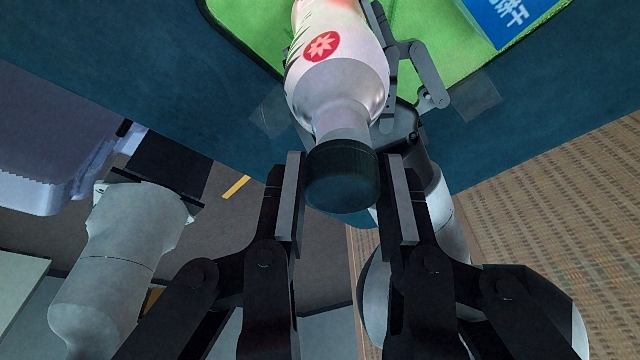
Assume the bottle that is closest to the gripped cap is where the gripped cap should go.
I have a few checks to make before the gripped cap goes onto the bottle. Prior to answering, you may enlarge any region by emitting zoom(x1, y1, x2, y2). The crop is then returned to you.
zoom(240, 80, 390, 230)
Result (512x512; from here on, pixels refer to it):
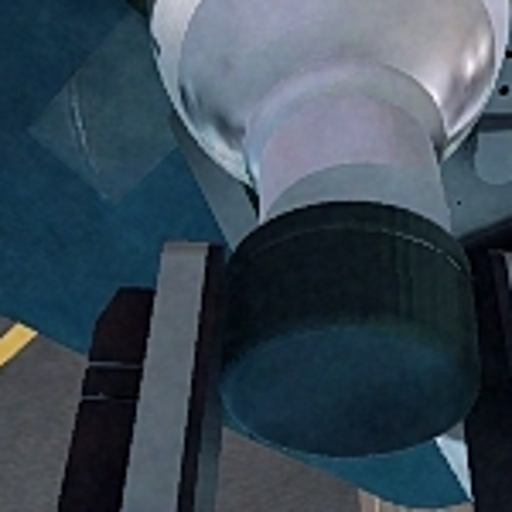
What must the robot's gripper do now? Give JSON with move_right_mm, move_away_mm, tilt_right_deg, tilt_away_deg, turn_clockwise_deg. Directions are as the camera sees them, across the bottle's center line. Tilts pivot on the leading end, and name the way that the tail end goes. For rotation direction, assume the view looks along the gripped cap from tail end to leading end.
{"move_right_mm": 1.9, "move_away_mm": 3.8, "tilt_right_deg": 4, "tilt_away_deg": -3, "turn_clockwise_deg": 0}
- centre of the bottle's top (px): (354, 239)
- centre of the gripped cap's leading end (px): (346, 285)
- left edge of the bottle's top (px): (260, 250)
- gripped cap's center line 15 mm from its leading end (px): (348, 383)
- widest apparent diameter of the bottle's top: 192 px
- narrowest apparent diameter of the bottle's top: 138 px
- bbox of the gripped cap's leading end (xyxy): [223, 197, 471, 355]
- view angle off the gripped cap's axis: 51 degrees
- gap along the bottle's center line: 12.2 mm
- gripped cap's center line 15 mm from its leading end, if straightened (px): (355, 378)
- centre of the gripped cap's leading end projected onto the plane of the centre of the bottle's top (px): (339, 221)
